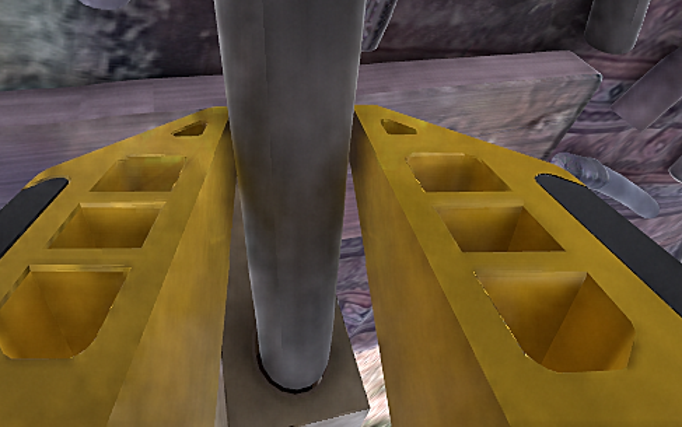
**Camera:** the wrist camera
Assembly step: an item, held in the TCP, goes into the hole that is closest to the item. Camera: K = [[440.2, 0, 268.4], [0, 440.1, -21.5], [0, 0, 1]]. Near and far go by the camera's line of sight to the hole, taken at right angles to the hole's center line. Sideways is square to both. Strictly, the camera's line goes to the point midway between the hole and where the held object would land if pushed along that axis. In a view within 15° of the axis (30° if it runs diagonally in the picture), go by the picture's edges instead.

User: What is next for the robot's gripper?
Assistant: Tilt the item's tail end 7° to the right and 8° further from the camera, pivoting on its leading end. Shift the item 1.6 mm further from the camera. Then push it straight in.

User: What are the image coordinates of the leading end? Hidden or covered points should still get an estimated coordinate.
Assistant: [294, 343]

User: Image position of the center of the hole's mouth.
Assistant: [291, 346]

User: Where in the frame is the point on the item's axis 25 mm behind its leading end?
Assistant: [293, 310]

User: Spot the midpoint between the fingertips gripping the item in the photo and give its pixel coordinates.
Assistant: [290, 124]

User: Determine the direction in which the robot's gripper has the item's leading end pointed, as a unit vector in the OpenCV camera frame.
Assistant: [0.04, 0.84, 0.54]

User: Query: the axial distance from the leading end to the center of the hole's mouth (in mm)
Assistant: 6.2

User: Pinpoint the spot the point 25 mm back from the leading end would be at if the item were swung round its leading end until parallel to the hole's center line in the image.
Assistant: [307, 303]

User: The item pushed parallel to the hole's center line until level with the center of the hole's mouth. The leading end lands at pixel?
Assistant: [291, 352]
